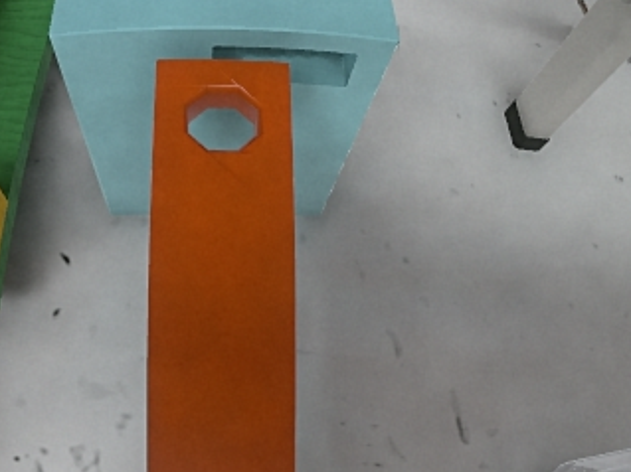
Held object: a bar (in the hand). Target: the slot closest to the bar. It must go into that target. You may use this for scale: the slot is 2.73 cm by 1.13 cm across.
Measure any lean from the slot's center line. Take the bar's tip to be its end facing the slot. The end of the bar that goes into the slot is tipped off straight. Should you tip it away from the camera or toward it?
away
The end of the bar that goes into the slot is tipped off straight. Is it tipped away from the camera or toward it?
toward
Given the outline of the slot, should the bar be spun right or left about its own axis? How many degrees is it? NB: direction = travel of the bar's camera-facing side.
Left, 0.5 degrees
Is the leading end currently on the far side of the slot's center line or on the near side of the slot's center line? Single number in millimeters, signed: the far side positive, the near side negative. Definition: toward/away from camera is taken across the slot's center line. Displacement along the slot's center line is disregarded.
-3.6
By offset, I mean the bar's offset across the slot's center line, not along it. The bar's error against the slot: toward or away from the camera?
Toward
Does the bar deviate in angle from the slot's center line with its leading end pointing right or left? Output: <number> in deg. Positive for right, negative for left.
1.0
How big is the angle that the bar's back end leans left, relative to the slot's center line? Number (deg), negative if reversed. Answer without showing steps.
1.0
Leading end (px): (222, 70)
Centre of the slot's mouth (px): (282, 66)
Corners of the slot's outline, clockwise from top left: (212, 46), (358, 54), (346, 87), (211, 80)
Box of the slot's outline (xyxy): [211, 46, 358, 87]
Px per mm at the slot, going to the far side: 3.0
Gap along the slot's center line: 3.5 mm
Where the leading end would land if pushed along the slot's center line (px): (222, 56)
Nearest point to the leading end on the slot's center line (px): (283, 79)
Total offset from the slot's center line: 11.9 mm
